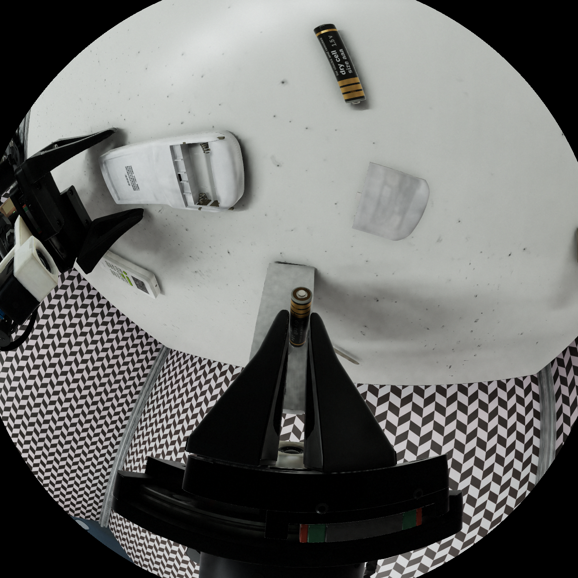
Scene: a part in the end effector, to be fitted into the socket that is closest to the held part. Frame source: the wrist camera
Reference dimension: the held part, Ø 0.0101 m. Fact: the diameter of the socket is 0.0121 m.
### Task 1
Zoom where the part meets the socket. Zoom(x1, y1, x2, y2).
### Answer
zoom(250, 270, 350, 370)
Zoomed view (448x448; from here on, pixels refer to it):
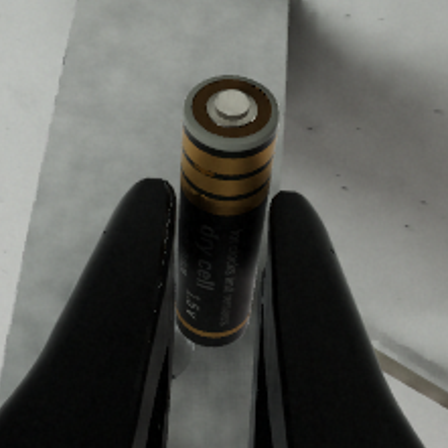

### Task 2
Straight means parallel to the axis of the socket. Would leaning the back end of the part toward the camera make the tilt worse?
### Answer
No

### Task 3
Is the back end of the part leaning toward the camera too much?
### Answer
No

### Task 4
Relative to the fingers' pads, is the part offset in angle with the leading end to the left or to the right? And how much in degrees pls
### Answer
1.5 degrees left

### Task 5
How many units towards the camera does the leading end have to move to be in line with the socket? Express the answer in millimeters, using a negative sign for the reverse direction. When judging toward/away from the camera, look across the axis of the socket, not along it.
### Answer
2.2
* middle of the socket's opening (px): x=150, y=344
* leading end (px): x=211, y=319
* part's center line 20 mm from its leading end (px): x=220, y=235
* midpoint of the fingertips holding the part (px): x=222, y=222
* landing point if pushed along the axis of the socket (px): x=209, y=334
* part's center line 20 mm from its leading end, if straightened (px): x=220, y=254
